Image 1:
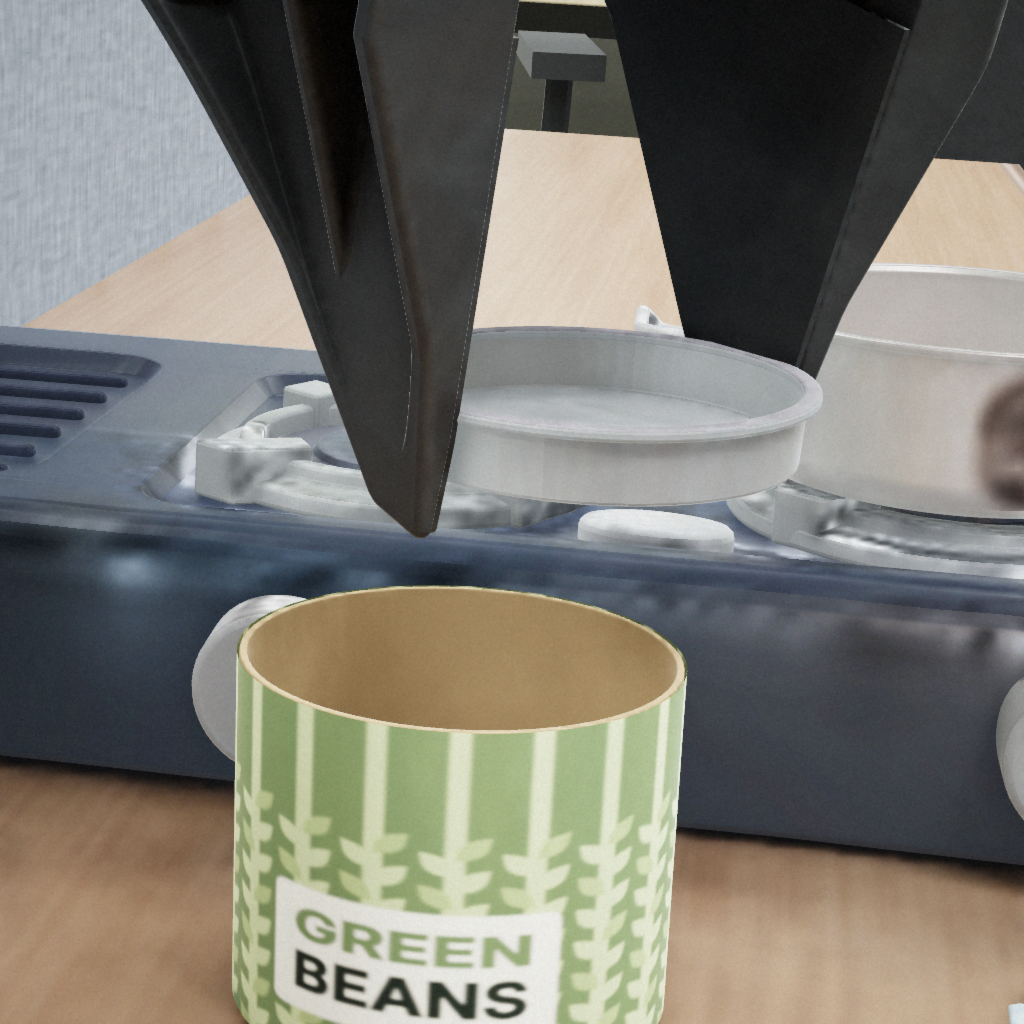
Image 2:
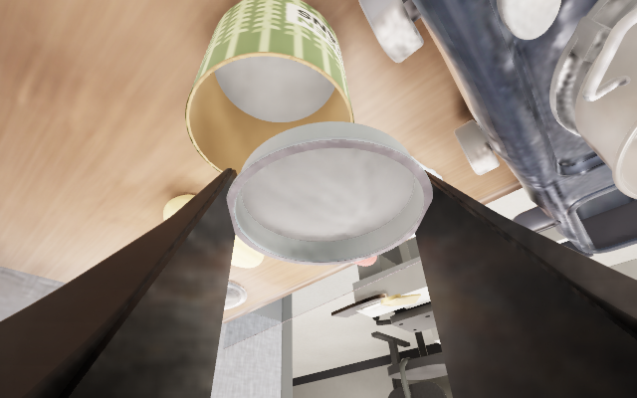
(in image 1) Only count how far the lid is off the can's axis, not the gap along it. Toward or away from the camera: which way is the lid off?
Away from the camera
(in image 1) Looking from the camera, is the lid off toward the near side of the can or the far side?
Far side
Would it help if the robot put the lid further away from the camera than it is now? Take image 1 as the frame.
No
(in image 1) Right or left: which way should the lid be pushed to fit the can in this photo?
It should be pushed to the left.
